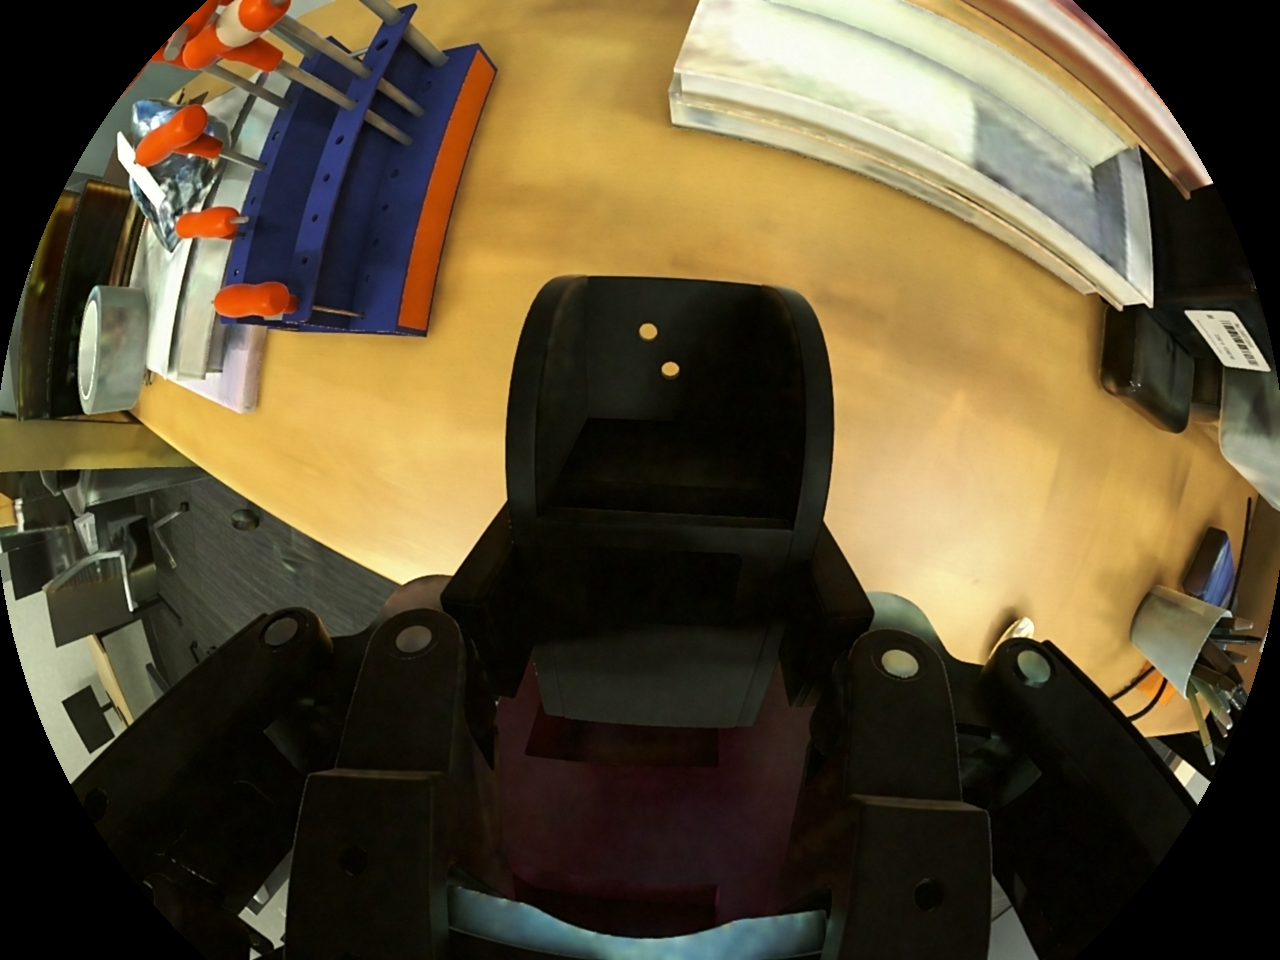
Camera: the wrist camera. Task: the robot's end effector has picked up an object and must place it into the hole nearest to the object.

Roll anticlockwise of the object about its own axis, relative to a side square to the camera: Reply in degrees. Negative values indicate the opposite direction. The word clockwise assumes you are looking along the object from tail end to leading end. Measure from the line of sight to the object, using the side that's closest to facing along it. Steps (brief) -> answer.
Across its leading end, its midline runs from (563, 641) to (743, 651)
Square to the camera, that would run from (563, 640) to (744, 653)
So it's rolled about 1° anticlockwise
So: 1
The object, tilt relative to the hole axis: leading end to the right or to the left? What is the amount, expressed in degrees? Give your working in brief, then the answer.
Leading end at (653, 649)
50 mm back along its center line: (666, 463)
If it were straight, that would be at (627, 463)
The difference has a component of 37.8 px to the right
At about 5.48 px/mm, that's 37.8 / 5.48 = 6.9 mm
Its tail end leans asin(6.9 / 50) = 8° that way, so its leading end points to the left
So: Left, 8°
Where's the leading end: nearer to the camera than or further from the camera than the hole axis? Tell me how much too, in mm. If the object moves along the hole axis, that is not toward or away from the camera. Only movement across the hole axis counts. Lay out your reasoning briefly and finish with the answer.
Leading end at (653, 649), hole at (630, 687)
Gap along the axis ≈ 11.8 mm
Pushed straight in, it lands at (657, 677)
Its miss has a component of 4.8 px further from the camera
Scale that way ≈ 2.94 px/mm
Offset = 4.8 / 2.94 = 1.6 mm
So: Further, 1.6 mm
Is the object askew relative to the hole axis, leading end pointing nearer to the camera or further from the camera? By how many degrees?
Further, 2°
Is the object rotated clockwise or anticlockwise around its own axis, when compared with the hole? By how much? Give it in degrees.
Anticlockwise, 2°
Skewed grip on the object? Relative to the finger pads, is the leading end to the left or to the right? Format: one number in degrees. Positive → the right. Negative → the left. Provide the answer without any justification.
-2
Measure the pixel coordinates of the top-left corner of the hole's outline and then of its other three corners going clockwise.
(565, 624), (717, 623), (721, 766), (523, 755)
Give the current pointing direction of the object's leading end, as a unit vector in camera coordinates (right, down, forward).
[-0.03, 0.89, 0.46]
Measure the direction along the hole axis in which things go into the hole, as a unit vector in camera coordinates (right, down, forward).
[0.11, 0.89, 0.45]
